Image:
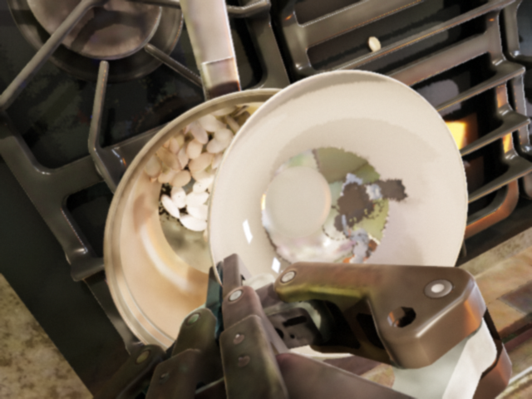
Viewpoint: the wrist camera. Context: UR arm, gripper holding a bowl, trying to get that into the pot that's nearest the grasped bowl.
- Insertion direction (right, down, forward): [-0.28, -0.28, 0.92]
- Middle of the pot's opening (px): [269, 247]
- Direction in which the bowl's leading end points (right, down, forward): [-0.31, -0.13, 0.94]
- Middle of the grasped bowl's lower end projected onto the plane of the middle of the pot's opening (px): [294, 198]
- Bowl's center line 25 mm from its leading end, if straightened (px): [315, 216]
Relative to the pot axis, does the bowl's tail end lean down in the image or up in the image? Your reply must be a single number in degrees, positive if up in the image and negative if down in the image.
9
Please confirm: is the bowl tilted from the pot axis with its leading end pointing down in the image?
Yes
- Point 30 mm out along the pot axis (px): [285, 270]
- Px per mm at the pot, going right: 1.6
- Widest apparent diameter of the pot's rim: 303 px
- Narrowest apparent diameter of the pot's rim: 268 px
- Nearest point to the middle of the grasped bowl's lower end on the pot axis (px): [272, 251]
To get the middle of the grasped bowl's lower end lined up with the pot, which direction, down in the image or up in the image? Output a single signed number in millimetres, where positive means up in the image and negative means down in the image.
-29
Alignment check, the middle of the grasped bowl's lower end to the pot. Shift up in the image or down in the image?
Down
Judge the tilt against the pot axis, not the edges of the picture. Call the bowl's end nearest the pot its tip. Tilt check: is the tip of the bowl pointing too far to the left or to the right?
left
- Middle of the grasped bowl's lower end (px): [298, 202]
